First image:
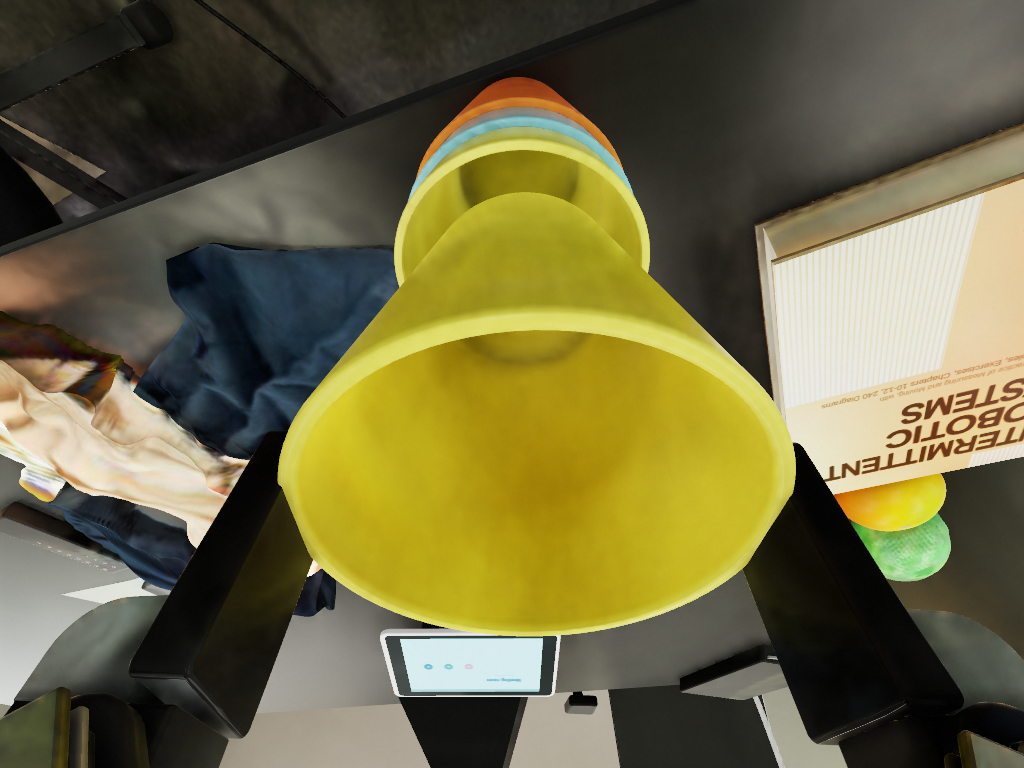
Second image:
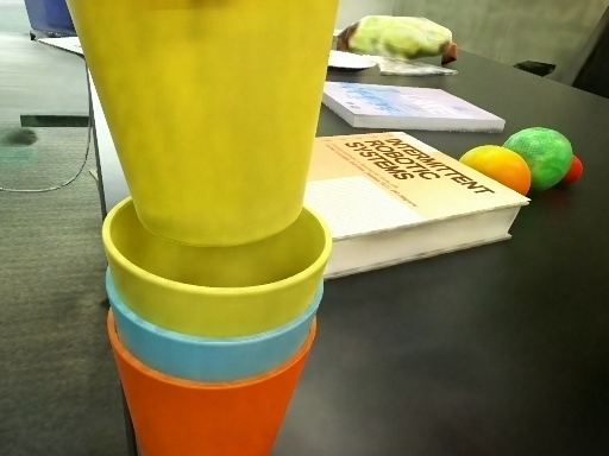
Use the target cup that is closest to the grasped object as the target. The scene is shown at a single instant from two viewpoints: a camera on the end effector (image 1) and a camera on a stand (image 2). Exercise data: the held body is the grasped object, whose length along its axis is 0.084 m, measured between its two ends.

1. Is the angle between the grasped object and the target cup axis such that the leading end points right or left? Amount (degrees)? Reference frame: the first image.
0 deg
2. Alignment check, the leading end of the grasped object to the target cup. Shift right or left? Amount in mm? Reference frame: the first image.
left, 0.5 mm
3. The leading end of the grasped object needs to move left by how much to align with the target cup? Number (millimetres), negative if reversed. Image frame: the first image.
0.5
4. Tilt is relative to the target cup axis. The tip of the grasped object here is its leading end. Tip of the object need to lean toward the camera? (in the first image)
Yes
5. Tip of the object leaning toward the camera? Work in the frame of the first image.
No
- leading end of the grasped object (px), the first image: (523, 286)
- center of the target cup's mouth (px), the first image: (521, 275)
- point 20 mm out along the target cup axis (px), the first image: (522, 314)
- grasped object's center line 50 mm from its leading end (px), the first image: (527, 392)
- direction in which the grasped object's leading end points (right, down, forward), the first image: [0.00, -0.62, 0.78]
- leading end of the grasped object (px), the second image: (222, 207)
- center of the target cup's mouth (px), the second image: (222, 225)
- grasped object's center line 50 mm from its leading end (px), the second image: (211, 58)
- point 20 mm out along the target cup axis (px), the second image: (225, 173)
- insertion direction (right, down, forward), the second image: [-0.14, 0.87, 0.47]
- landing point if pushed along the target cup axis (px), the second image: (221, 224)
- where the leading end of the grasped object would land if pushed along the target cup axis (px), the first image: (523, 274)
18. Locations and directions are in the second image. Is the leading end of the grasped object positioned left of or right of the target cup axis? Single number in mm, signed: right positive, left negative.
-0.4
